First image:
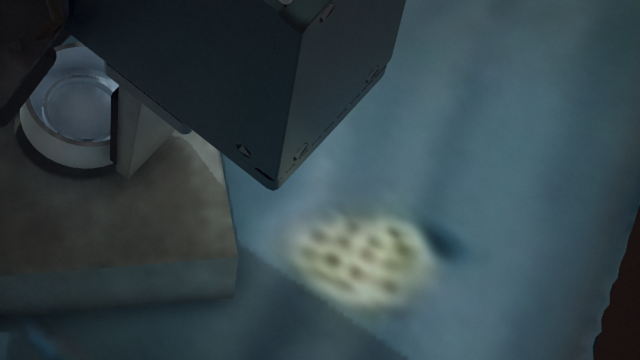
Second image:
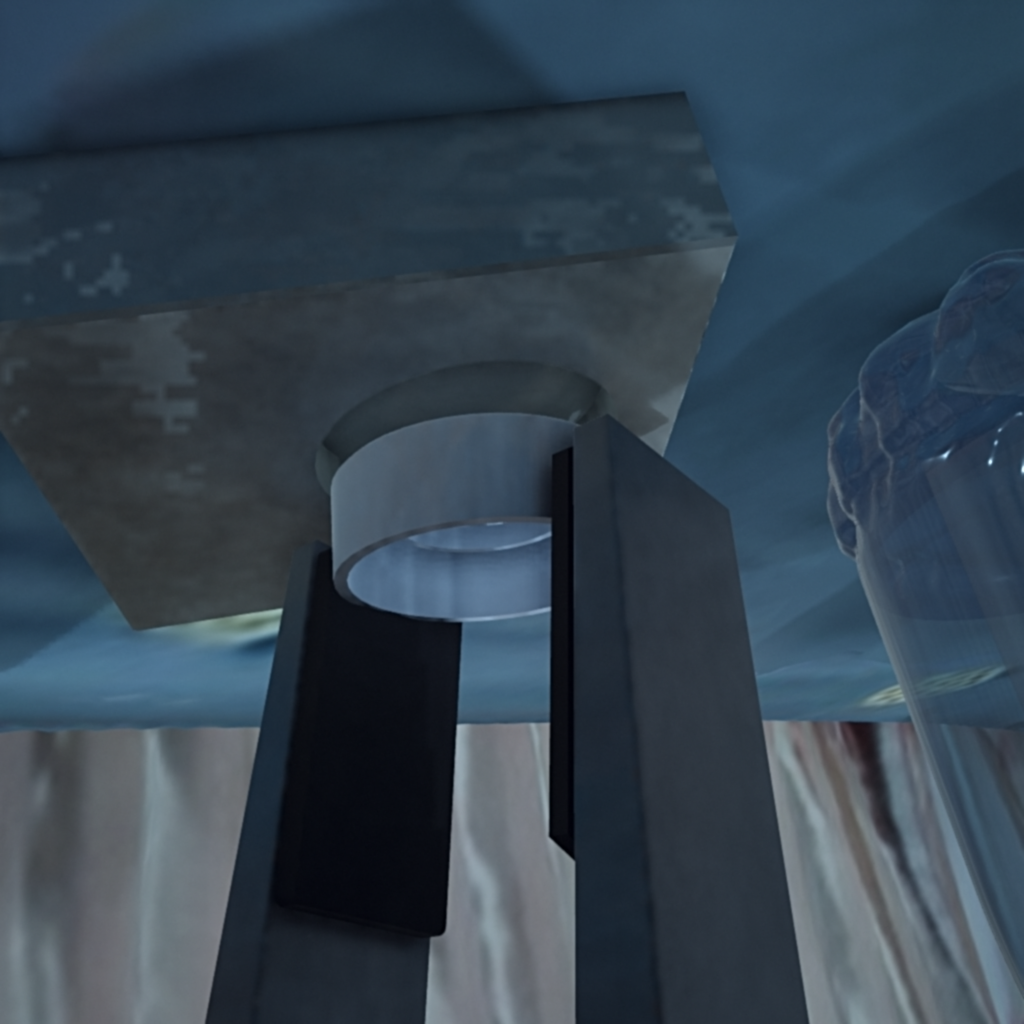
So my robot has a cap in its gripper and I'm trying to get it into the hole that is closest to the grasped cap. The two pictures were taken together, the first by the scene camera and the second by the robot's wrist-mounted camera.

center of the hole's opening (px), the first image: (79, 127)
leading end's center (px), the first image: (81, 118)
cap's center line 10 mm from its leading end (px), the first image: (85, 98)
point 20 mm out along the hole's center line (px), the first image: (80, 81)
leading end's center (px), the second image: (479, 477)
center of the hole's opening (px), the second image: (469, 451)
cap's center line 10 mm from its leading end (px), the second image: (486, 558)
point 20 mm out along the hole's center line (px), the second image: (500, 606)
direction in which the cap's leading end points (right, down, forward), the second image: [-0.09, -0.92, 0.38]
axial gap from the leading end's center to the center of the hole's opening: 3 mm
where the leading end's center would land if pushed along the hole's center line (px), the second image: (474, 453)
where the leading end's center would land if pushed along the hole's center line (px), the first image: (81, 125)
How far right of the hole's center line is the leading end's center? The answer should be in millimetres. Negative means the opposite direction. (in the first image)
0
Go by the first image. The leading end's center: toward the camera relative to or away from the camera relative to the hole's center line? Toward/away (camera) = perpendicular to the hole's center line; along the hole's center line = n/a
away
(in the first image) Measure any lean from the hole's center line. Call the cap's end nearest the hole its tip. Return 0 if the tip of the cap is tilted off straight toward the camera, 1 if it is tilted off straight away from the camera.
1
